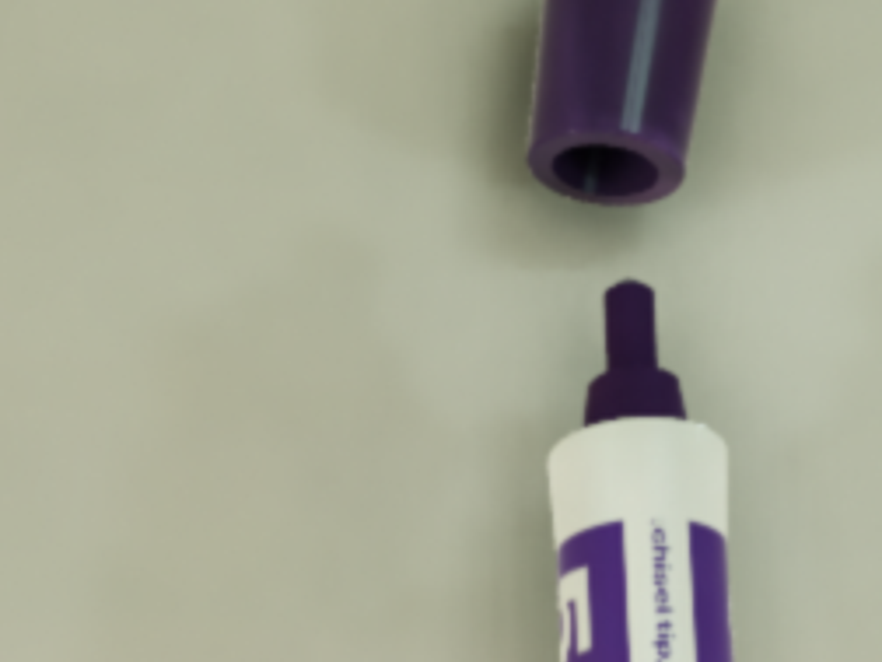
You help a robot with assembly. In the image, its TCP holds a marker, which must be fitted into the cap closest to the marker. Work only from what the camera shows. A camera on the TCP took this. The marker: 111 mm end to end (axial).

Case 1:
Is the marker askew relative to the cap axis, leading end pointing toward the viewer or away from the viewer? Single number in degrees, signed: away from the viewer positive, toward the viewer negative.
6
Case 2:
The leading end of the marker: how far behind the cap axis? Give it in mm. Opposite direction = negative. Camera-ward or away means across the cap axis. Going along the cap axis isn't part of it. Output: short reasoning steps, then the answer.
Leading end at [627, 276], cap at [604, 171]
Gap along the axis ≈ 14.5 mm
Pushed straight in, it lands at [647, 139]
Its miss has a component of 36.2 px toward the viewer
Scale that way ≈ 4.68 px/mm
Offset = 36.2 / 4.68 = 7.7 mm
Answer: -7.7
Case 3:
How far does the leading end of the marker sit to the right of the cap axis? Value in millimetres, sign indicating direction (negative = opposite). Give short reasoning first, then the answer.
Leading end at [627, 276], cap at [604, 171]
Gap along the axis ≈ 14.5 mm
Pushed straight in, it lands at [647, 139]
Its miss has a component of 37.4 px to the right
Scale that way ≈ 9.83 px/mm
Offset = 37.4 / 9.83 = 3.8 mm
Answer: 3.8
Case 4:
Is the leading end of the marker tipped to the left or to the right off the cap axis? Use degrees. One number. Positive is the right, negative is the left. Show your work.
Leading end at [627, 276]
30 mm back along its center line: [641, 560]
If it were straight, that would be at [586, 568]
The difference has a component of 52.7 px to the right
At about 10.45 px/mm, that's 52.7 / 10.45 = 5.0 mm
Its back end leans asin(5.0 / 30) = 10° that way, so its leading end points to the left
Answer: -10
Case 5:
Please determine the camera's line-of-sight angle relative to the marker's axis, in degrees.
61
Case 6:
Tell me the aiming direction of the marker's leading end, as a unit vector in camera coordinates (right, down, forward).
[-0.01, -0.97, 0.25]
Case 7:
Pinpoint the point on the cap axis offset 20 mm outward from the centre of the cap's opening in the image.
[578, 353]
